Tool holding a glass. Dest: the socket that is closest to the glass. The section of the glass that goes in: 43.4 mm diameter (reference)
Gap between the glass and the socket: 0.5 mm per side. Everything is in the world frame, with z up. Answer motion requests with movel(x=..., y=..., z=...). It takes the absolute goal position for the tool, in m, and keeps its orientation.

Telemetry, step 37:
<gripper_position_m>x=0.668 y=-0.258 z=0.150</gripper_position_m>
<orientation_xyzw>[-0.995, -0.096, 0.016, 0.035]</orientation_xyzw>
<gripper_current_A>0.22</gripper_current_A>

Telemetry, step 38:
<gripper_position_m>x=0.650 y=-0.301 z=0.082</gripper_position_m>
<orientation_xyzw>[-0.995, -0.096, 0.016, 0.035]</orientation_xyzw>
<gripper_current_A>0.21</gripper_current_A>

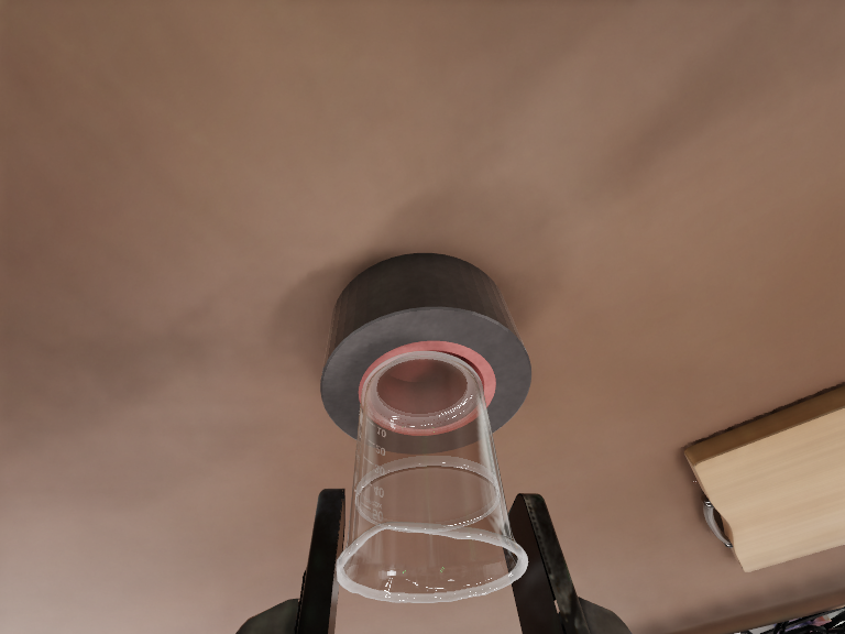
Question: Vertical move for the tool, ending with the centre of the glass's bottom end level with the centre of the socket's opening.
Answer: movel(x=0.650, y=-0.301, z=0.078)
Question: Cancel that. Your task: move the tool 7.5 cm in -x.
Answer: movel(x=0.575, y=-0.301, z=0.082)
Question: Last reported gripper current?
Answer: 0.21 A
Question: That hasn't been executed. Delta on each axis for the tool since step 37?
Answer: x=-0.018 y=-0.043 z=-0.068
